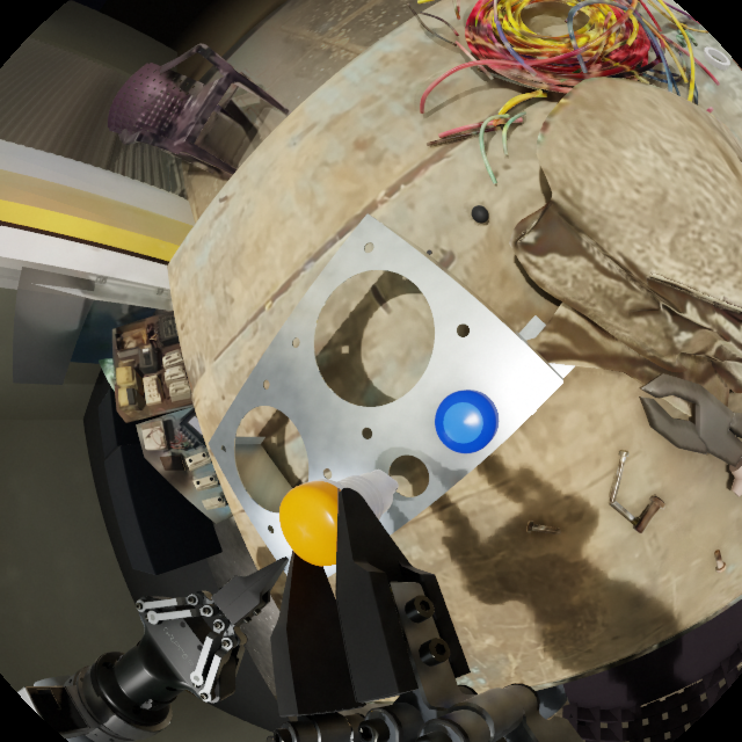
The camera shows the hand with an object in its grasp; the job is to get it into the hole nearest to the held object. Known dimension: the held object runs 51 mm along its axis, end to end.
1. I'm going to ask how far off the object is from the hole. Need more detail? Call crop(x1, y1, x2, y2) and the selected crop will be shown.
crop(290, 410, 470, 590)
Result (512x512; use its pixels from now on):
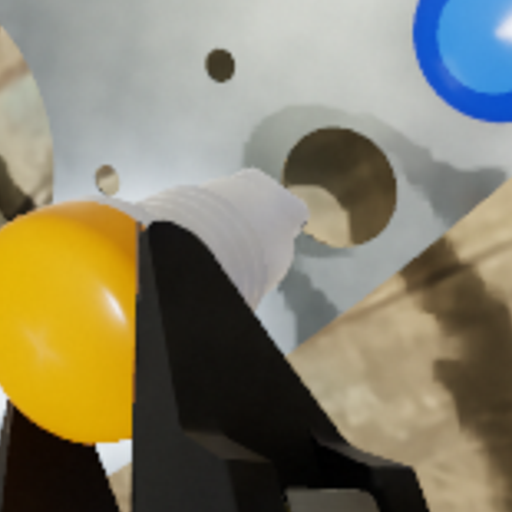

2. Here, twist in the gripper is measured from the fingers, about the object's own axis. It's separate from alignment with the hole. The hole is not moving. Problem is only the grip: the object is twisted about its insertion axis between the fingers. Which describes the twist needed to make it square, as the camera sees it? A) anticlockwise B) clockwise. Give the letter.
B

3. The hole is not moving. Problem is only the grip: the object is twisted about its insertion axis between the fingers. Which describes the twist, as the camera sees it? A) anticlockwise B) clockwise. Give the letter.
A

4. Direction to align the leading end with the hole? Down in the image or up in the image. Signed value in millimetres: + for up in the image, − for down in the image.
-1

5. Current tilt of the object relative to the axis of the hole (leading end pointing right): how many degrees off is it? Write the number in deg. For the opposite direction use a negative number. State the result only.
0

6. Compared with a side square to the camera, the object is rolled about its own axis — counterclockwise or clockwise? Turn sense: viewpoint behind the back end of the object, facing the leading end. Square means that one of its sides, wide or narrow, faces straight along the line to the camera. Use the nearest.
counterclockwise

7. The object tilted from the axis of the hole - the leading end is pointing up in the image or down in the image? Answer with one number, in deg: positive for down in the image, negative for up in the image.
-1

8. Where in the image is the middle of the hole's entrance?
x=337, y=188

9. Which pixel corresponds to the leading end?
x=265, y=219

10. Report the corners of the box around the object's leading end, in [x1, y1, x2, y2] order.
[215, 161, 318, 276]

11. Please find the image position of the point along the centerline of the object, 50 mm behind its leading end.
x=46, y=343

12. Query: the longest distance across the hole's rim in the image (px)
125 px

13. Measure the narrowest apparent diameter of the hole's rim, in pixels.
112 px

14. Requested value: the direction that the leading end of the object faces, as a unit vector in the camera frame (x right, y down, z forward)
[0.48, 0.03, 0.88]

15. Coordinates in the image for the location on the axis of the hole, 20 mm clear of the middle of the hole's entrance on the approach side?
x=286, y=219

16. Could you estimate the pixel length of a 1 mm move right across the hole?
5.4

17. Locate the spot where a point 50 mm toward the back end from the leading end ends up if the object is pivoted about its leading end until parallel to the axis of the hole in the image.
x=42, y=336

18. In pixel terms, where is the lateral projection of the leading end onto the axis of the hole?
x=270, y=228

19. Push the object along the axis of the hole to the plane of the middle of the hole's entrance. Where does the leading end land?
x=333, y=180

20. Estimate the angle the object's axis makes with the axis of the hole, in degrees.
1°
